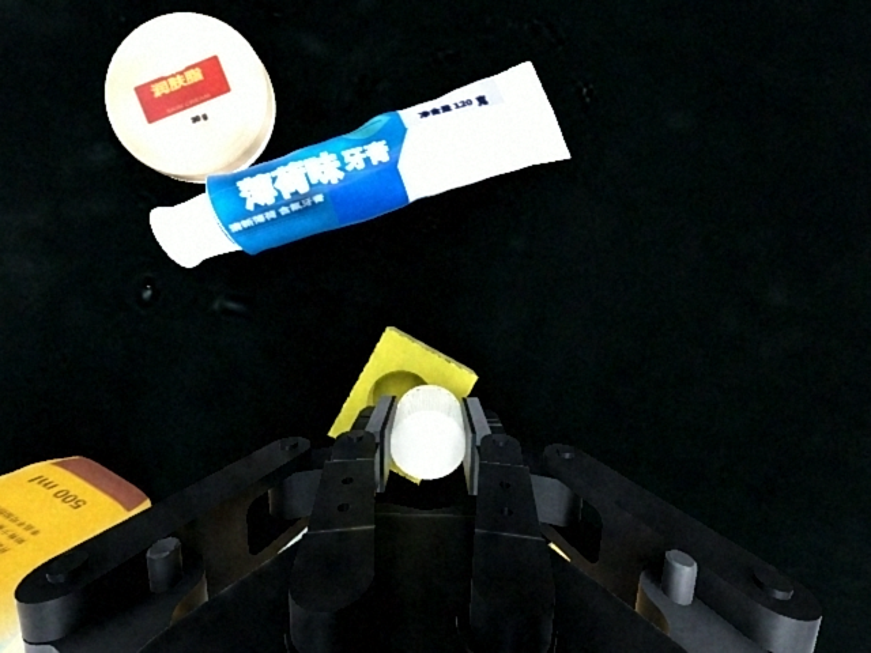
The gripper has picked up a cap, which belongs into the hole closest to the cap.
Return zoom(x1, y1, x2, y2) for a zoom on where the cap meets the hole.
zoom(290, 340, 530, 580)
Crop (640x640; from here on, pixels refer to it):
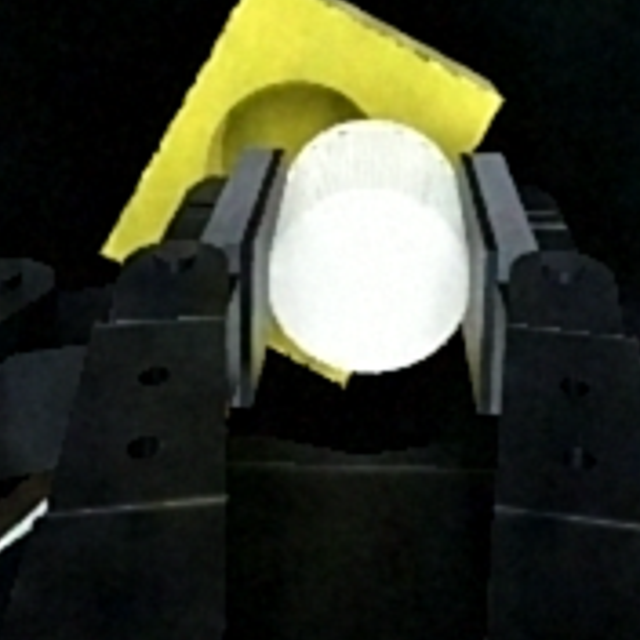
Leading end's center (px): (371, 201)
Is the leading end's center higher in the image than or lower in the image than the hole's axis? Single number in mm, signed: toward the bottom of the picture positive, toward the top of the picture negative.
4
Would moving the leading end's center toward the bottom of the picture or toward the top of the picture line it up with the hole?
Up
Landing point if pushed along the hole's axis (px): (372, 192)
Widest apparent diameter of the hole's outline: 181 px
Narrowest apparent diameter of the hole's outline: 179 px
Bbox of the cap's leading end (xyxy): [283, 119, 458, 279]
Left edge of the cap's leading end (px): (283, 201)
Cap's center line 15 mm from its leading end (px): (370, 248)
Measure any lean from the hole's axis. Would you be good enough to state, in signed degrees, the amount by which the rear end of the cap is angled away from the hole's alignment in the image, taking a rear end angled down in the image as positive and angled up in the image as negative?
+12.4°
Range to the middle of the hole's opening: 16.8 cm
